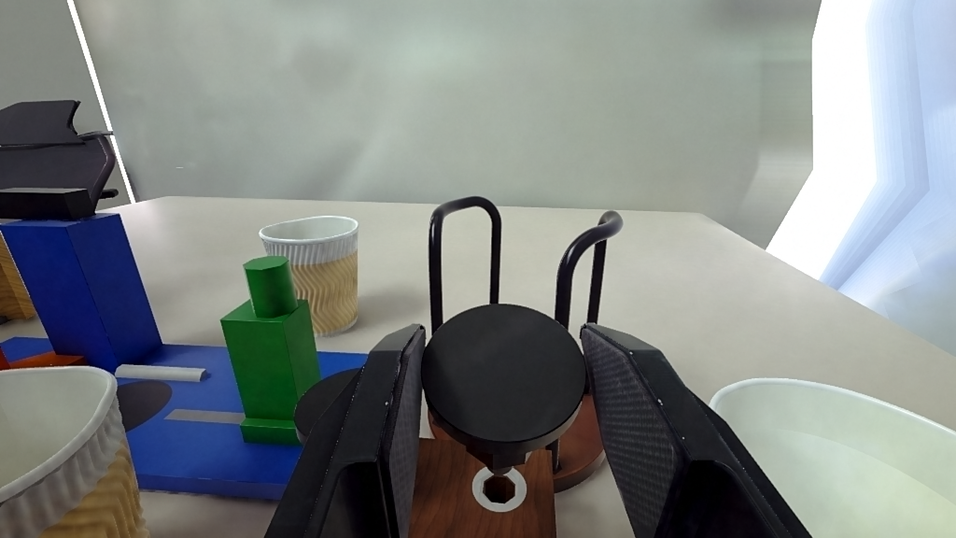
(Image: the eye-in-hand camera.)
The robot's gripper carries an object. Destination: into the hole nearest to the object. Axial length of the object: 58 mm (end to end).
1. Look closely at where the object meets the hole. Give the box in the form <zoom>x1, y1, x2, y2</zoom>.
<zoom>400, 298, 640, 538</zoom>
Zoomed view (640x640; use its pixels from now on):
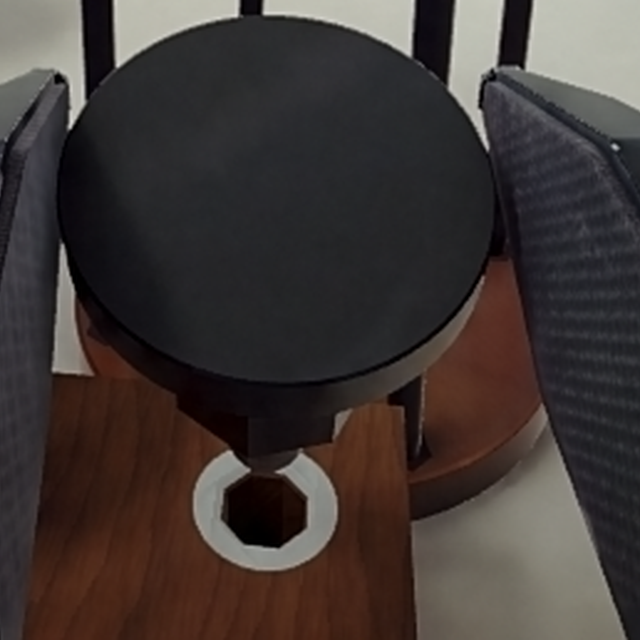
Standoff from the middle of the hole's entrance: 17.4 mm
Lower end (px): (264, 444)
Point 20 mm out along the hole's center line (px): (268, 391)

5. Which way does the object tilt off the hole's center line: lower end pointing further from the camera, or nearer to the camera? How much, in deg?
Further, 20 deg

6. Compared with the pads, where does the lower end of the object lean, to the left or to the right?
Right

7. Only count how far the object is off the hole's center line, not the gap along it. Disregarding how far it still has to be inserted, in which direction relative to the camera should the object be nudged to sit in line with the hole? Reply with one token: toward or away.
away
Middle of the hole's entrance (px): (265, 503)
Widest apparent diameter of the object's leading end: 67 px
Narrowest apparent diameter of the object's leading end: 64 px
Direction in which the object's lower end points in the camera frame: [0.02, 0.76, 0.65]
